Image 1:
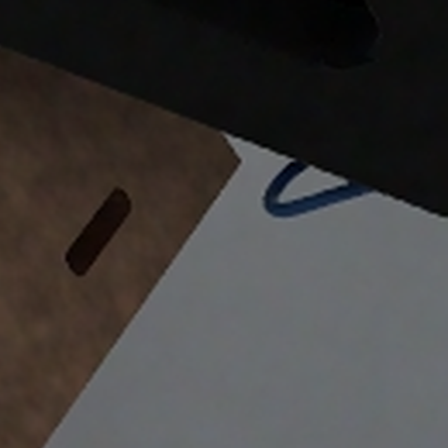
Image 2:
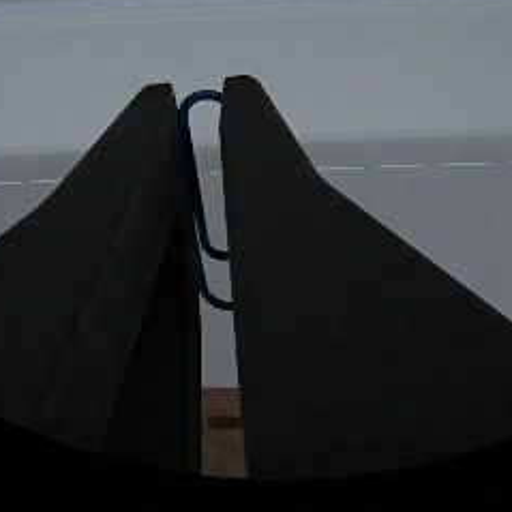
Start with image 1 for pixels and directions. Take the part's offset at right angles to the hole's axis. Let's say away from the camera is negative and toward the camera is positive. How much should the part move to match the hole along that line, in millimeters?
+0.6 mm

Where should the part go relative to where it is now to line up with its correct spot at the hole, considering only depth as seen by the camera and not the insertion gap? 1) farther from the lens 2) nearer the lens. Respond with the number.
2

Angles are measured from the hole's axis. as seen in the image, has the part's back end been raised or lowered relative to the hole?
it's been raised.

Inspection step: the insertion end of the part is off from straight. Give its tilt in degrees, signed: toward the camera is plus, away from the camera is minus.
4°

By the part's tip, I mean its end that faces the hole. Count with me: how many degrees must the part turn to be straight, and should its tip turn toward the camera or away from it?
4 degrees, away from the camera.

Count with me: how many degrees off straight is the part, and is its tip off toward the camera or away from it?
4 degrees, toward the camera.
